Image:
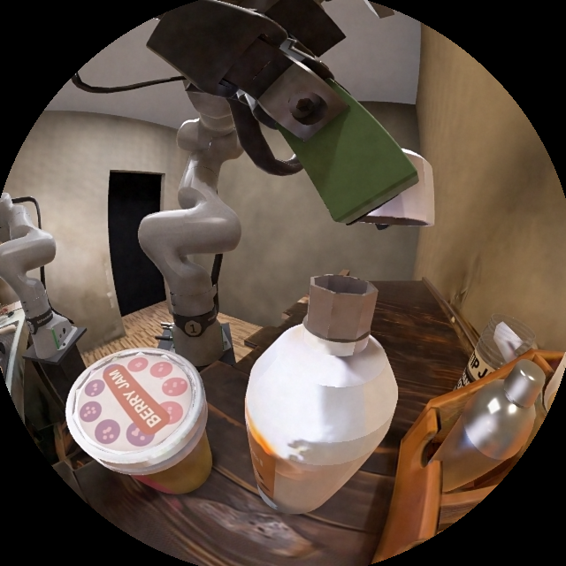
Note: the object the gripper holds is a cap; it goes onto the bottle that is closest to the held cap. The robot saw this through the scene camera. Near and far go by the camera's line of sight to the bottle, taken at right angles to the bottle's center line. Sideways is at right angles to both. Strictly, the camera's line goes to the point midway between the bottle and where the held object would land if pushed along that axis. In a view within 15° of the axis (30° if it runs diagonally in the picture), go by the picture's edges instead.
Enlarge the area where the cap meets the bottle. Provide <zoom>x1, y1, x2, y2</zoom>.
<zoom>300, 160, 540, 400</zoom>
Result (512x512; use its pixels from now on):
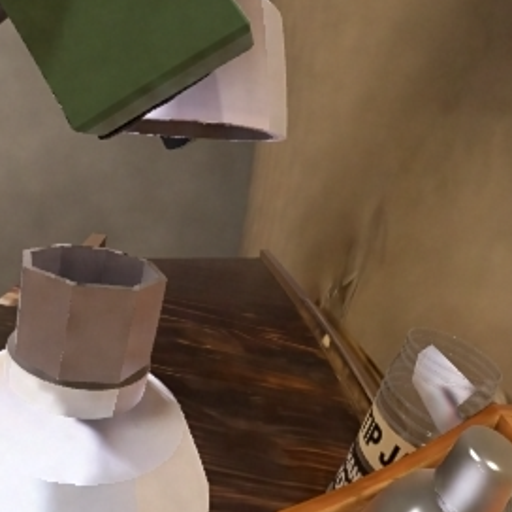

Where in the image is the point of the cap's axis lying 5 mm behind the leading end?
[183, 99]

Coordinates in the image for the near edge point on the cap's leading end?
[196, 120]

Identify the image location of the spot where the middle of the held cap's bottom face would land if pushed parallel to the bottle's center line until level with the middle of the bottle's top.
[162, 284]

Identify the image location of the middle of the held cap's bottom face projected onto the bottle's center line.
[107, 123]

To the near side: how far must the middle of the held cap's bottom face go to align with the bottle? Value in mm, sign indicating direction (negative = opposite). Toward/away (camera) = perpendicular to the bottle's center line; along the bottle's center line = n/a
-5.8

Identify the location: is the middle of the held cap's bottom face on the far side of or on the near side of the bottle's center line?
Near side

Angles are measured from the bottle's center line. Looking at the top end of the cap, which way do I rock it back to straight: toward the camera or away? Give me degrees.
Toward the camera, 2°

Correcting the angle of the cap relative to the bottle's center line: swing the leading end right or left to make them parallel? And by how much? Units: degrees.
4 deg left

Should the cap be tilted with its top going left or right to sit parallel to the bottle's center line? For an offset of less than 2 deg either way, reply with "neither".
Right

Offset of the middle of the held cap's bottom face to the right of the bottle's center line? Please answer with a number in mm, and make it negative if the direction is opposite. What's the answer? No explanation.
+12.9

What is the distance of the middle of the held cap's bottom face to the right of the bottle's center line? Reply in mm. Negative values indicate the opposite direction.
+12.9

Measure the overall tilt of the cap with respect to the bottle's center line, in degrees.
4
